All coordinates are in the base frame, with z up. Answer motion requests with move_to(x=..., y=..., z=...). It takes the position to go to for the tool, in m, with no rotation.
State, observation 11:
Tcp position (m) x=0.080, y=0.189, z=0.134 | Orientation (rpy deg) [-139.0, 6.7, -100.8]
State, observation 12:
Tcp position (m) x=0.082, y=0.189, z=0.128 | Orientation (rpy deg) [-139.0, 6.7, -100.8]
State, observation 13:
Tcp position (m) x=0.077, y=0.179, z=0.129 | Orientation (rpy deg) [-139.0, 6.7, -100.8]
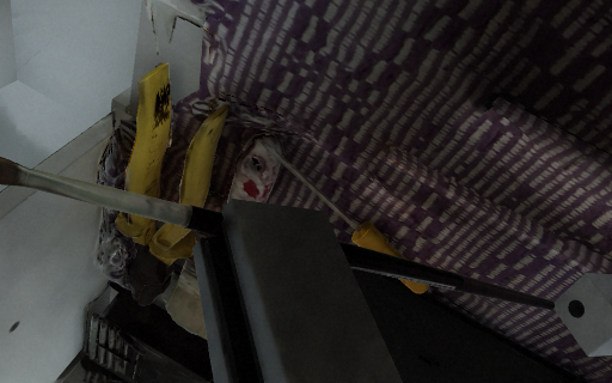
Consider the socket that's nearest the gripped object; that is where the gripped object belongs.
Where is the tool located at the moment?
x=0.077, y=0.179, z=0.129

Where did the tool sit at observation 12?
x=0.082, y=0.189, z=0.128
